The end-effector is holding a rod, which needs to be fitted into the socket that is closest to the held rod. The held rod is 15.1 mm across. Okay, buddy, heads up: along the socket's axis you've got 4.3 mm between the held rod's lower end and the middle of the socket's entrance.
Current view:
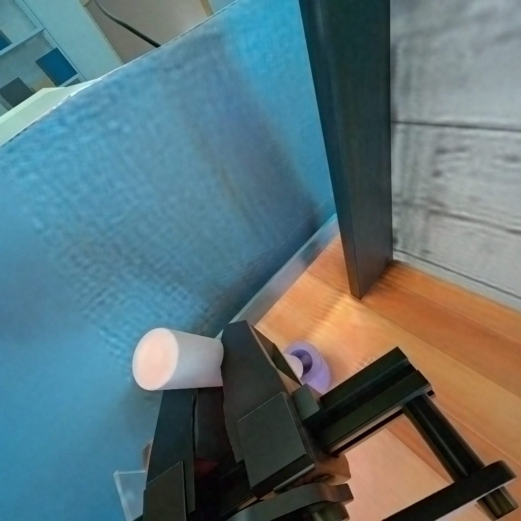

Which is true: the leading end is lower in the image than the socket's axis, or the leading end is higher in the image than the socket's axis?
lower
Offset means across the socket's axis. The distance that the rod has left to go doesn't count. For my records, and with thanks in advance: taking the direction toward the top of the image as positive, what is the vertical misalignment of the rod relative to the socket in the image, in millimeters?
-4.6 mm
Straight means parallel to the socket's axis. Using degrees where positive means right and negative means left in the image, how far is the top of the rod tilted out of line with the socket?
-2°
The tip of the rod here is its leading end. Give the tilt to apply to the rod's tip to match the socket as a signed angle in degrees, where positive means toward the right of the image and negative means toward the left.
-2°
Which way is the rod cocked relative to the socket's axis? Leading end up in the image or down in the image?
up
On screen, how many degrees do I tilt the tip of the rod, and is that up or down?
14°, down
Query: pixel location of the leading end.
(291, 368)
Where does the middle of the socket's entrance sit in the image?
(299, 362)
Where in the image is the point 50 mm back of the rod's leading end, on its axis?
(258, 365)
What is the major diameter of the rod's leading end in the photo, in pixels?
26 px
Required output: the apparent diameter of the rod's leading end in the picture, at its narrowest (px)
23 px
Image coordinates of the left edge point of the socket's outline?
(287, 363)
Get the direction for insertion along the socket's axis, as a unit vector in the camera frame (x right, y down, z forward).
[0.37, 0.58, 0.73]
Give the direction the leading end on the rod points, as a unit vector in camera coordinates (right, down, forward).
[0.40, 0.36, 0.84]
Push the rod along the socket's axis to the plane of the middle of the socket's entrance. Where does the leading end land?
(293, 370)
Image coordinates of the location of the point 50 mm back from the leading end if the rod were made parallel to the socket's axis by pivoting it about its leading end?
(261, 338)
